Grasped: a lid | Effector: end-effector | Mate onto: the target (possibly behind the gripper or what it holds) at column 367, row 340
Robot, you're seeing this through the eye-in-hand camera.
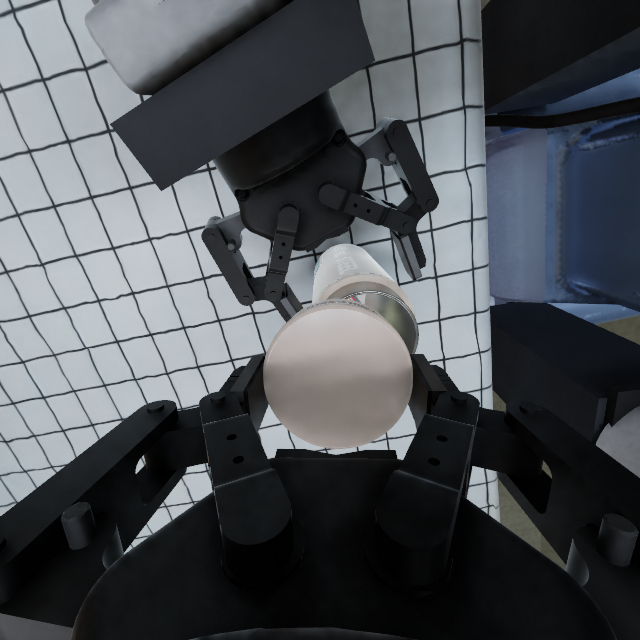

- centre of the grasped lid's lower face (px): (337, 362)
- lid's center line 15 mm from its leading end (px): (337, 371)
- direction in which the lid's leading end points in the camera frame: [0.06, -0.14, 0.99]
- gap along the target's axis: 15.7 mm
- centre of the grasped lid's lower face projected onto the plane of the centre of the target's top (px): (336, 348)
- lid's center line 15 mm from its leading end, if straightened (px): (339, 377)
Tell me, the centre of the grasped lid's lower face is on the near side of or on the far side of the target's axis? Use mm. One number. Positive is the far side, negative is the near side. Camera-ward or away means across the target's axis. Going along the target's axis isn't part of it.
1.0
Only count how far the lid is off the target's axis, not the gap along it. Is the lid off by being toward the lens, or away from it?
Away from the lens, 1.0 mm.
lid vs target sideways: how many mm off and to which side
17.5 mm, left
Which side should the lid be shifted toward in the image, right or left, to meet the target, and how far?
Right, 17.5 mm
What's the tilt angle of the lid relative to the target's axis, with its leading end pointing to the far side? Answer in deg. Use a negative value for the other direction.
12
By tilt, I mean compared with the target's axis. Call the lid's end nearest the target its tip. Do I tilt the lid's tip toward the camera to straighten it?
Yes.
